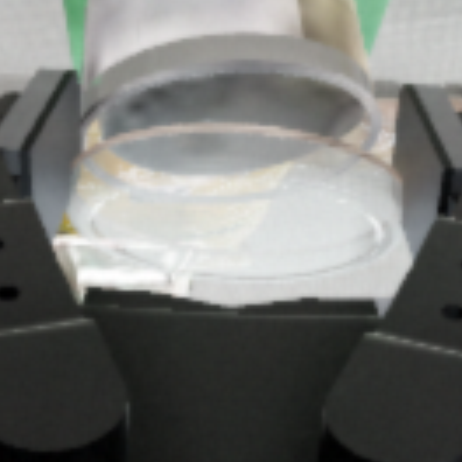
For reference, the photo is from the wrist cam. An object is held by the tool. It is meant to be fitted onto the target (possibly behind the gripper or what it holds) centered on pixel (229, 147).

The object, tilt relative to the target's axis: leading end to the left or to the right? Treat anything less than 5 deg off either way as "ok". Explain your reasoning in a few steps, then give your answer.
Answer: Leading end at (237, 198)
10 mm back along its center line: (234, 248)
If it were straight, that would be at (241, 248)
The difference has a component of 7.5 px to the left
At about 5.55 px/mm, that's 7.5 / 5.55 = 1.4 mm
Its rear end leans asin(1.4 / 10) = 8° that way, so its leading end points to the right
Final answer: Right

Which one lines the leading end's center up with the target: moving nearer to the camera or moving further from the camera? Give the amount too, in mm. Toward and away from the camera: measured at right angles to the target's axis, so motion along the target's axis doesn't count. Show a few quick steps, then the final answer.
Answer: Leading end at (237, 198), target at (229, 147)
Gap along the axis ≈ 10.7 mm
Pushed straight on, it lands at (232, 147)
Its miss has a component of 0.2 px nearer to the camera
Scale that way ≈ 2.27 px/mm
Offset = 0.2 / 2.27 = 0.1 mm
Final answer: Further, 0.1 mm
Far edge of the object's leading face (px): (242, 251)
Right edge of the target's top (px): (383, 132)
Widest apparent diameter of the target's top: 310 px
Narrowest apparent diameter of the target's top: 137 px
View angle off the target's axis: 64 deg
